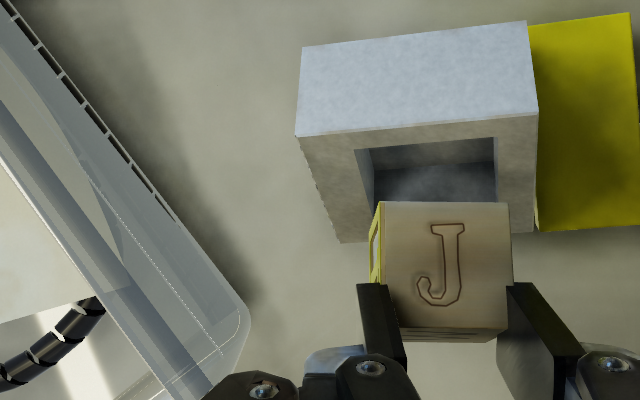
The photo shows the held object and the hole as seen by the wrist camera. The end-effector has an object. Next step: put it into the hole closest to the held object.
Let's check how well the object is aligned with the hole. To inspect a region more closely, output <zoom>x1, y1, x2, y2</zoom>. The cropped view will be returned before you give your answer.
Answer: <zoom>280, 60, 620, 400</zoom>
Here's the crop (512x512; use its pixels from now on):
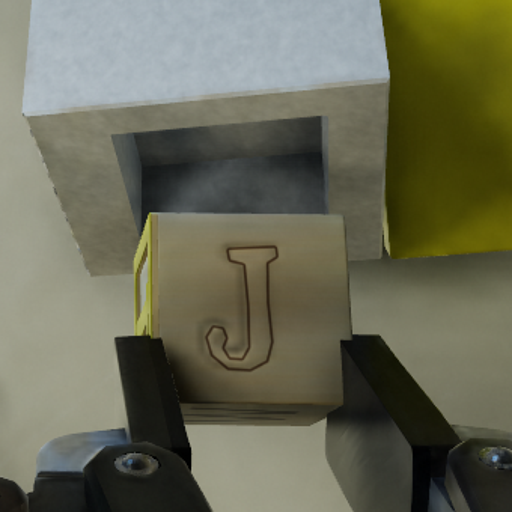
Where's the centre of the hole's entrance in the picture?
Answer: [225, 184]
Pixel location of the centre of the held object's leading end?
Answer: [231, 238]
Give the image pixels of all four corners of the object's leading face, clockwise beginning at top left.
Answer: [147, 211], [345, 213], [304, 261], [134, 260]
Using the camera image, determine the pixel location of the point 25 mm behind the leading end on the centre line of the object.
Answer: [237, 389]
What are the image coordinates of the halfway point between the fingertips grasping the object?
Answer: [242, 396]
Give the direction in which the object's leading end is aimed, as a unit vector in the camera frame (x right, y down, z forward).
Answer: [0.01, -0.95, 0.30]
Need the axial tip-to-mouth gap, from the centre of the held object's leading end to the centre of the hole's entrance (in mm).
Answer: 12.9 mm
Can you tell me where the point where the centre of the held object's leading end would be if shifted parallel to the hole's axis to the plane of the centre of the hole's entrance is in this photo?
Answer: [229, 174]
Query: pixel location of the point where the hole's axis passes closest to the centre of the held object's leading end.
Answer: [227, 248]
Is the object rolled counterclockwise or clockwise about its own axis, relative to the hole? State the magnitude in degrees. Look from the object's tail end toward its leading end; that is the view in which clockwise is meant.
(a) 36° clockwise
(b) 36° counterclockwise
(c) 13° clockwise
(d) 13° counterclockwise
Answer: c
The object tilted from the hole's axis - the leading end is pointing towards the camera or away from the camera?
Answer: Towards
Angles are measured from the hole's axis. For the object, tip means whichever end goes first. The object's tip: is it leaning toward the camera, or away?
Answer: toward
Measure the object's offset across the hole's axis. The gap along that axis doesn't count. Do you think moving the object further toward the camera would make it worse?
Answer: Yes
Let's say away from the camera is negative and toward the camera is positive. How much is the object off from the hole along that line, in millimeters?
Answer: +3.1 mm
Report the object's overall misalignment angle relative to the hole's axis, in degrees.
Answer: 15°
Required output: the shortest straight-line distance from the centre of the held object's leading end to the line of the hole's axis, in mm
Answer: 3.1 mm
